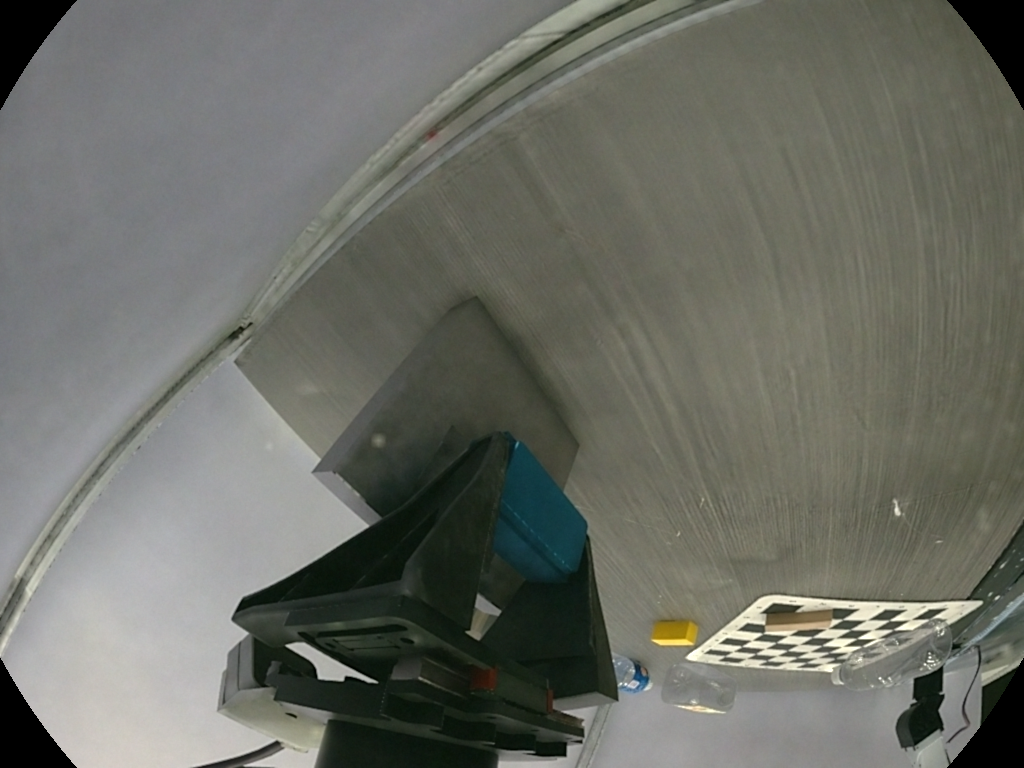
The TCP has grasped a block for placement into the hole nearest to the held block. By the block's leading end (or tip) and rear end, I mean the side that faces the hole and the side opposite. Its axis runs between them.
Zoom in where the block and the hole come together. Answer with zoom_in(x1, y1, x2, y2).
zoom_in(370, 340, 690, 660)
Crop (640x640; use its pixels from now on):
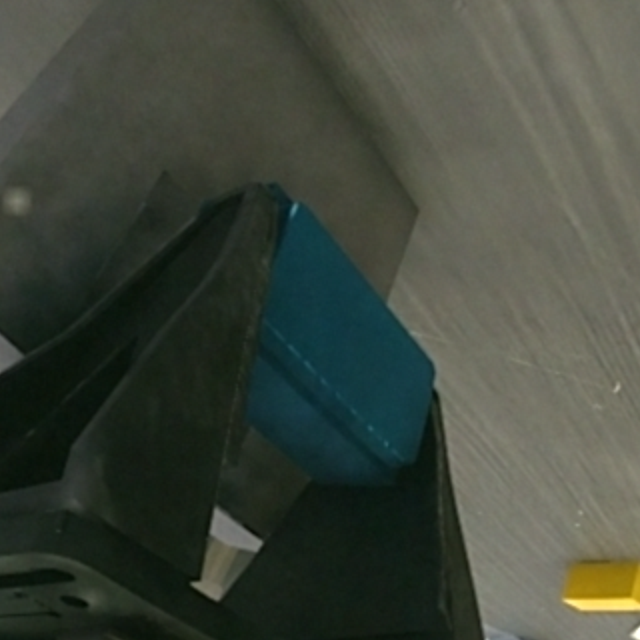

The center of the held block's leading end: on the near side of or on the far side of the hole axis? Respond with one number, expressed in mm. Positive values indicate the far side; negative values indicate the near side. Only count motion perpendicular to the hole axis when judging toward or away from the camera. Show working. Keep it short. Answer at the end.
Leading end at (265, 354), hole at (221, 332)
Gap along the axis ≈ 9.9 mm
Pushed straight in, it lands at (232, 353)
Its miss has a component of 10.3 px to the far side
Scale that way ≈ 3.22 px/mm
Offset = 10.3 / 3.22 = 3.2 mm
=> 3.2

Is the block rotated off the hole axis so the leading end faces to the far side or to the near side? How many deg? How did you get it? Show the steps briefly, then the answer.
If it were straight, the block would be seen about 48° from end-on
It's seen about 51° from end-on
Its rear end leans 51 - 48 = 3° to the far side, so its leading end points to the near side
=> 3 degrees to the near side

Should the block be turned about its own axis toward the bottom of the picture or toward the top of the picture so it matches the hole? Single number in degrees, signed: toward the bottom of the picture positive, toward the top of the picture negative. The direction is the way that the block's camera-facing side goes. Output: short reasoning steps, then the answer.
Across its leading end, its midline runs from (240, 417) to (288, 295)
Matched to the hole, that would run from (241, 417) to (287, 295)
So it's rolled about 0°
=> 0

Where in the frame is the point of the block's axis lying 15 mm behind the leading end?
(323, 348)

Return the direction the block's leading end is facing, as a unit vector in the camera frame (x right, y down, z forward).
[-0.78, 0.28, 0.56]

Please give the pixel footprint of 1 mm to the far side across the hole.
3.3

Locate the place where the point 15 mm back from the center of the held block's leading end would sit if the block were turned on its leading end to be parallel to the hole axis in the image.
(322, 354)
